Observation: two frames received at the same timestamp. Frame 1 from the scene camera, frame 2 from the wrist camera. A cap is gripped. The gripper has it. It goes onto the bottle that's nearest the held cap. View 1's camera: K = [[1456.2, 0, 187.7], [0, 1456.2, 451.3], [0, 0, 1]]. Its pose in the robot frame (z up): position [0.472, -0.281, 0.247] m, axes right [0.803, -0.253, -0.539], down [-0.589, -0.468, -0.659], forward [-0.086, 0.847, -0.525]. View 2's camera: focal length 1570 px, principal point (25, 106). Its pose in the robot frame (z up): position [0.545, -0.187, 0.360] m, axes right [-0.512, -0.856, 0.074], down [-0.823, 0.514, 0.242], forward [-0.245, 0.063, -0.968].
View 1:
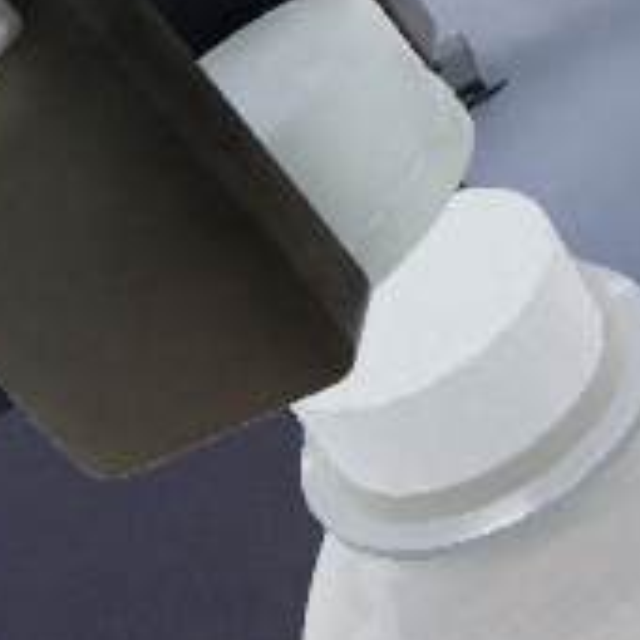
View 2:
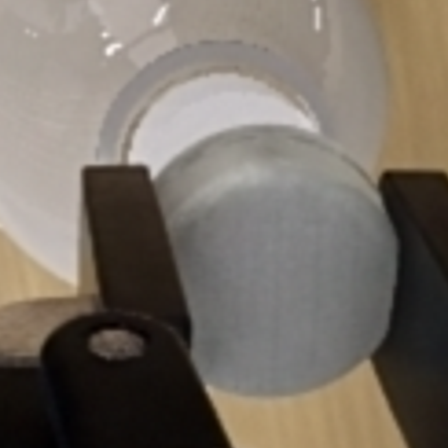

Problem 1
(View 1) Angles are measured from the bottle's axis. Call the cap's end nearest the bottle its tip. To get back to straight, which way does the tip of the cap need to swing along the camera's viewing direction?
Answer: Away from the camera
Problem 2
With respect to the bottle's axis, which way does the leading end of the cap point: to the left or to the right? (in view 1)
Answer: Right
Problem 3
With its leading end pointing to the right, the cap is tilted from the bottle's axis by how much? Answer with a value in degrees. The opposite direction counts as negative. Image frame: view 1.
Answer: +5
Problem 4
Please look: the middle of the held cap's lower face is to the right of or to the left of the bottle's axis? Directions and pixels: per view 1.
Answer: Left
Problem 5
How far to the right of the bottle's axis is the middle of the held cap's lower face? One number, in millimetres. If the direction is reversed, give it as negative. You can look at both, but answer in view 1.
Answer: -4.0
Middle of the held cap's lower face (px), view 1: (301, 244)
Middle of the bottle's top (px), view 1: (402, 293)
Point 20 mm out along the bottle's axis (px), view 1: (257, 68)
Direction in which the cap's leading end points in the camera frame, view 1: [0.63, 0.66, 0.41]
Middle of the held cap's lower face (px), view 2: (258, 241)
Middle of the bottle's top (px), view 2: (236, 187)
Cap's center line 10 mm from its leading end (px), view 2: (273, 284)
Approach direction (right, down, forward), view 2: [-0.07, -0.24, 0.97]
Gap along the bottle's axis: 7.5 mm
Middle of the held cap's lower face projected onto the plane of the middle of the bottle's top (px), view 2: (244, 220)
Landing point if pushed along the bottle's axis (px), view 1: (352, 320)
